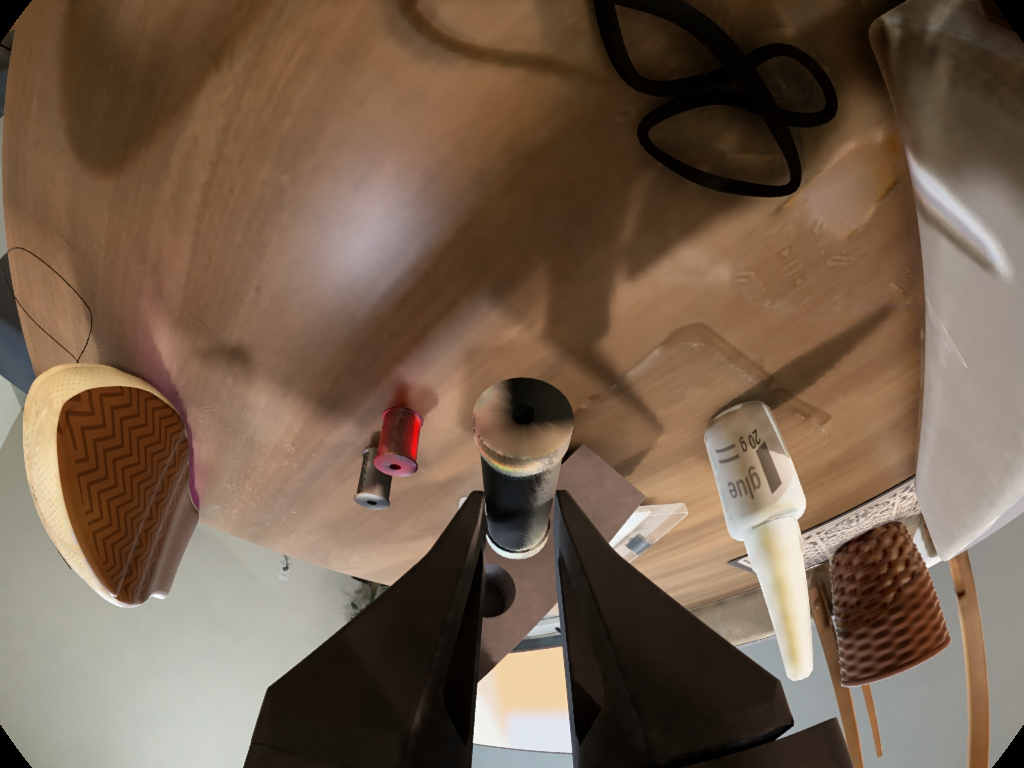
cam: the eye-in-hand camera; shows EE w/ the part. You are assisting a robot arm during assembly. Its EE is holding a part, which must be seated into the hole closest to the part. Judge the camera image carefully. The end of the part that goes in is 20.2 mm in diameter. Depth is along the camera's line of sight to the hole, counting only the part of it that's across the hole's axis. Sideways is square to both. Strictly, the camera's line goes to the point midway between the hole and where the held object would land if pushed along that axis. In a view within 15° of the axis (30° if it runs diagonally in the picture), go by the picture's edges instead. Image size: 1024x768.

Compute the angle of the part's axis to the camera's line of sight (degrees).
22°
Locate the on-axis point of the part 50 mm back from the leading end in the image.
(521, 446)
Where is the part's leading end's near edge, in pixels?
(503, 557)
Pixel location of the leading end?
(517, 530)
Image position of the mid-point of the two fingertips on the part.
(519, 507)
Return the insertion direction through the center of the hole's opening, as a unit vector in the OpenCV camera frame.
[-0.17, 0.64, 0.75]
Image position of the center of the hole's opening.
(487, 590)
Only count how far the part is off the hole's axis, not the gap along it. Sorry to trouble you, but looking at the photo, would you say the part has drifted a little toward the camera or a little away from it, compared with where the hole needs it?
away
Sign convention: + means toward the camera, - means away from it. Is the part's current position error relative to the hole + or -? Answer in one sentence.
The error is -.
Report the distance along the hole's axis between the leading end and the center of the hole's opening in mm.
Hard to tell from nearly end-on: about 19 to 37 mm. A side view would help.
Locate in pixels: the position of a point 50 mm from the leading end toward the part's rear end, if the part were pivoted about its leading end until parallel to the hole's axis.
(557, 451)
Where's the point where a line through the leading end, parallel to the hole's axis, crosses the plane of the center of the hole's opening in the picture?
(503, 556)
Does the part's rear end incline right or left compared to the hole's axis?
left
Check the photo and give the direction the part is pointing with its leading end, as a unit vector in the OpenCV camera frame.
[-0.01, 0.66, 0.75]
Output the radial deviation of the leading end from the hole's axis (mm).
15 mm
